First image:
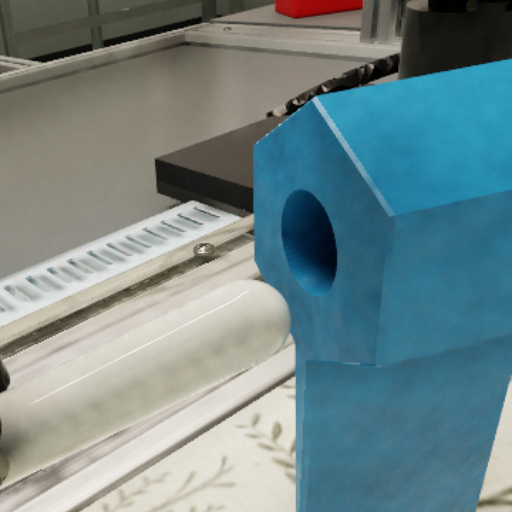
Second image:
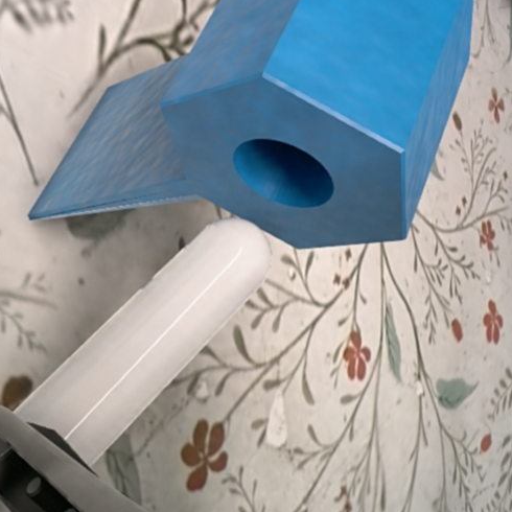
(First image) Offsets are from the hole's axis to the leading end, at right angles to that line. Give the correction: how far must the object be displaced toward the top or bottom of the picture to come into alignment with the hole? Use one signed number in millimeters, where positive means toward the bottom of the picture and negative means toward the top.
-8.3 mm
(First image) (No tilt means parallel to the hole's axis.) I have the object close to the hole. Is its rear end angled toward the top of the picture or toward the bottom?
Bottom
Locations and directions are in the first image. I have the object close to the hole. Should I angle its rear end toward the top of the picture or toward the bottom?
Top
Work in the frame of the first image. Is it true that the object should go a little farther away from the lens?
Yes
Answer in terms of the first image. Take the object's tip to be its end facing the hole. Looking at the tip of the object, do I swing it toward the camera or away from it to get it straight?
Away
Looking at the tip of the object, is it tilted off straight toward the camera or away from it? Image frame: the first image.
Toward
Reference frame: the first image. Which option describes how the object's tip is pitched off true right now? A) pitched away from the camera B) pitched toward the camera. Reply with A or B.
B
